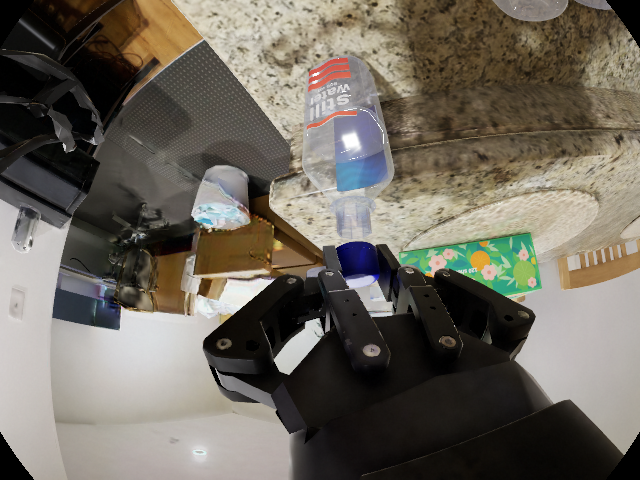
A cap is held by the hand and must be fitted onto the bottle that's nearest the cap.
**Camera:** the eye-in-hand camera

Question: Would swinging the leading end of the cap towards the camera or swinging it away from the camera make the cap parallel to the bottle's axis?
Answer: towards
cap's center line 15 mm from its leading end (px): [356, 273]

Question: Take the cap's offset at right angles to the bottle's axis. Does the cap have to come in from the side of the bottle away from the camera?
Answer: Yes
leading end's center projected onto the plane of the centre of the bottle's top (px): [353, 234]
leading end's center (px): [354, 252]
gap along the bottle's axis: 12.7 mm
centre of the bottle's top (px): [354, 233]
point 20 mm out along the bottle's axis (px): [356, 261]
